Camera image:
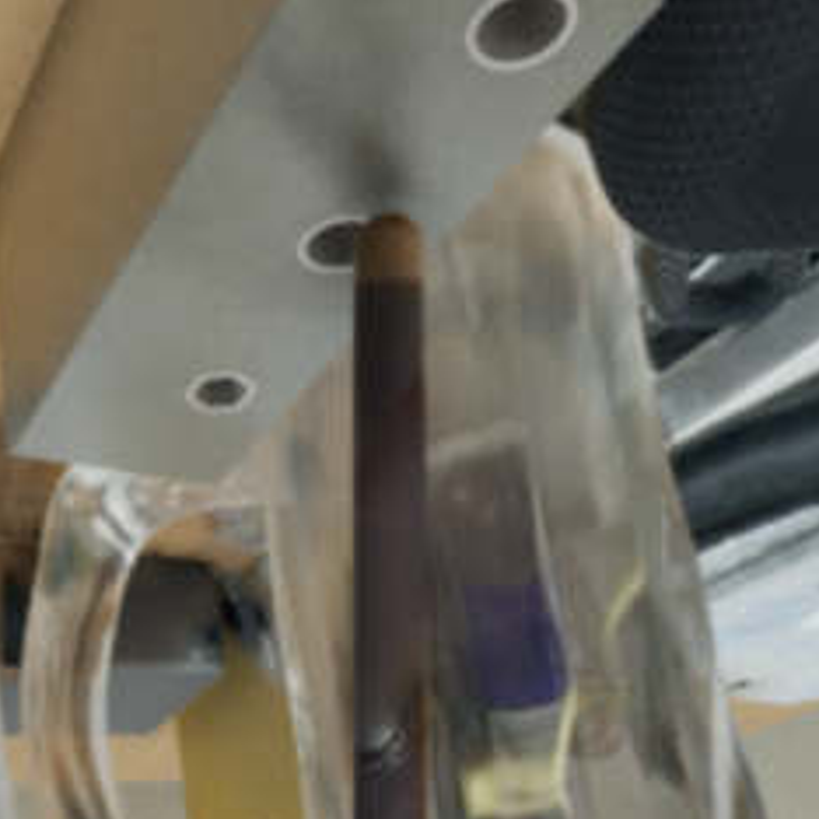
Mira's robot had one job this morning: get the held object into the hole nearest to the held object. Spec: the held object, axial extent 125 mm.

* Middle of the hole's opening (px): (342,244)
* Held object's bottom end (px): (389,228)
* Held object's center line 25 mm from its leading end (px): (388,424)
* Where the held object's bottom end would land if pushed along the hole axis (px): (384,207)
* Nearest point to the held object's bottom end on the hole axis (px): (346,264)
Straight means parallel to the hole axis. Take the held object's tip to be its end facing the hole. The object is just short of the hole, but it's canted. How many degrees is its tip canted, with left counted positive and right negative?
-10°
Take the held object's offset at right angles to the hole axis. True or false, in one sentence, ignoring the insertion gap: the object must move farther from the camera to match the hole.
True, it must move farther from the camera.
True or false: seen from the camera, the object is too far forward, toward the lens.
True
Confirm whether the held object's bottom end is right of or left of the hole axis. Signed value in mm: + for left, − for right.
-6
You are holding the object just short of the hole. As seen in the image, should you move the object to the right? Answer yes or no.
No
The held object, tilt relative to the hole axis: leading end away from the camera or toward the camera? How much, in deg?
0°
